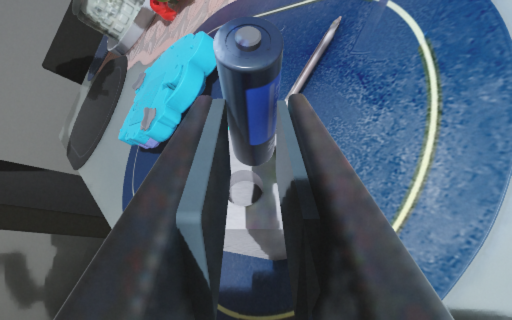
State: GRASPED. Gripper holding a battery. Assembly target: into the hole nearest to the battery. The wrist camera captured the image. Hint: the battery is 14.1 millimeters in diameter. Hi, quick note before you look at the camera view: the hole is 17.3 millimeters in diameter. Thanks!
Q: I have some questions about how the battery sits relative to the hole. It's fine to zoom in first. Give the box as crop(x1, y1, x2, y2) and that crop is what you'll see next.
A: crop(50, 0, 350, 300)
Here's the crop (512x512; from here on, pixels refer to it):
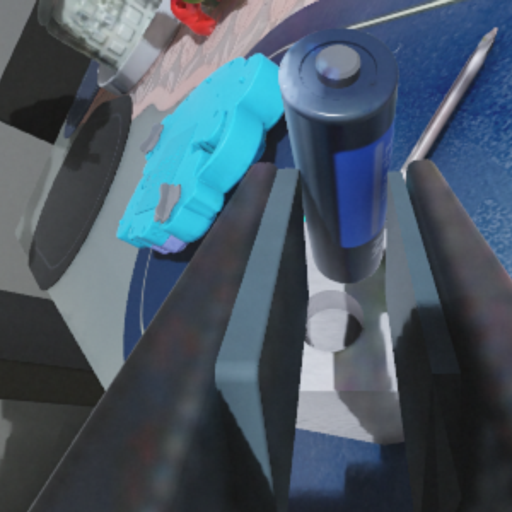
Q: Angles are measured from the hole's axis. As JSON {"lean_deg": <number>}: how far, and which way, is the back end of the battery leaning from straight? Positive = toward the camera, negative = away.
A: {"lean_deg": 5}
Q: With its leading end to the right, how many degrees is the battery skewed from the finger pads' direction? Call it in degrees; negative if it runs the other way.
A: +1
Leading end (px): [347, 253]
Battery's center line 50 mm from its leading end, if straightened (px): [334, 33]
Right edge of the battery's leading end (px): [382, 249]
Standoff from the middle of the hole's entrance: 33 mm
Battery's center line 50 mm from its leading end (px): [337, 62]
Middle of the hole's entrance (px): [330, 320]
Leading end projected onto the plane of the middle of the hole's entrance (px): [351, 319]
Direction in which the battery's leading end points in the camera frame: [0.02, 0.40, 0.92]
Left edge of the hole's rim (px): [296, 323]
